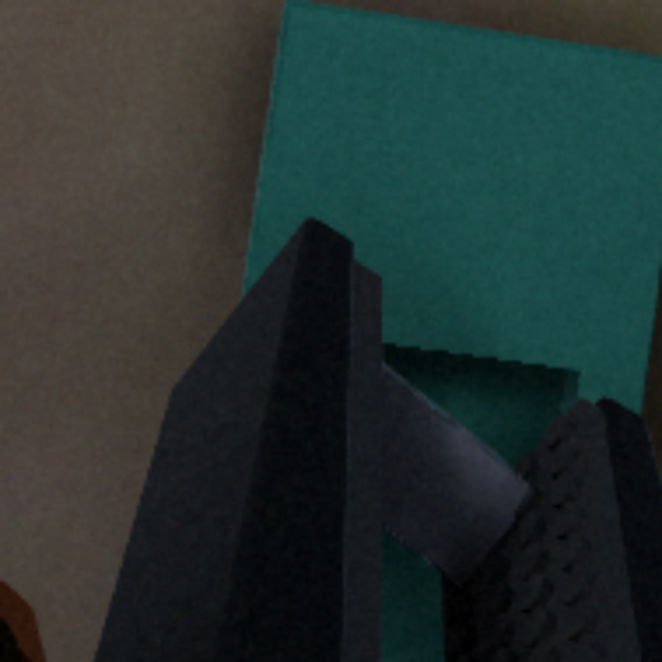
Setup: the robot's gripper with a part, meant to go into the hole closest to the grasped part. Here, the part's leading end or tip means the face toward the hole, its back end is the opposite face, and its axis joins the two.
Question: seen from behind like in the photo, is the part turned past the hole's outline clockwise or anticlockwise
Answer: clockwise

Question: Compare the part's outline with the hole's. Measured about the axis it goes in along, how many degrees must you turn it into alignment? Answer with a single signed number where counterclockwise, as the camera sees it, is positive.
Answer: +31 degrees

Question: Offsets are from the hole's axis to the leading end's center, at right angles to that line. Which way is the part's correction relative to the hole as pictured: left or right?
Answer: Right

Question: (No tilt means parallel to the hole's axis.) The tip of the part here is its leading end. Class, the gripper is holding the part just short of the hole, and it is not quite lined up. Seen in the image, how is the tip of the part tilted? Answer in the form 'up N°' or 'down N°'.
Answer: up 10°

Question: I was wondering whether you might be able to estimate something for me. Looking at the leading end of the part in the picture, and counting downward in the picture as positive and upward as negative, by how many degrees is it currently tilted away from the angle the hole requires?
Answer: -10°

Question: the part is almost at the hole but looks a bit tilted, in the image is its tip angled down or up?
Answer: its tip is angled up.

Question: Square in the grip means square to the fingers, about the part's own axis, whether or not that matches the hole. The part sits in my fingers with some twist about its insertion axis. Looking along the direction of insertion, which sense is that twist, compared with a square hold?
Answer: Clockwise

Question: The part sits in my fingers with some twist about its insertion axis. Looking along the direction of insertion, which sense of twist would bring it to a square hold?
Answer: Counterclockwise

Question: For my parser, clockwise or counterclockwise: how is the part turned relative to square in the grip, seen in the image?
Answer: clockwise

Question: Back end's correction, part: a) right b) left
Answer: b

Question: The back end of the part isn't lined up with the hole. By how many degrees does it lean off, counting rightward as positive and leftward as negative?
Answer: +8°

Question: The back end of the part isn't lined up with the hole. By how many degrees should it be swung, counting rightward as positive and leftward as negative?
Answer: -8°
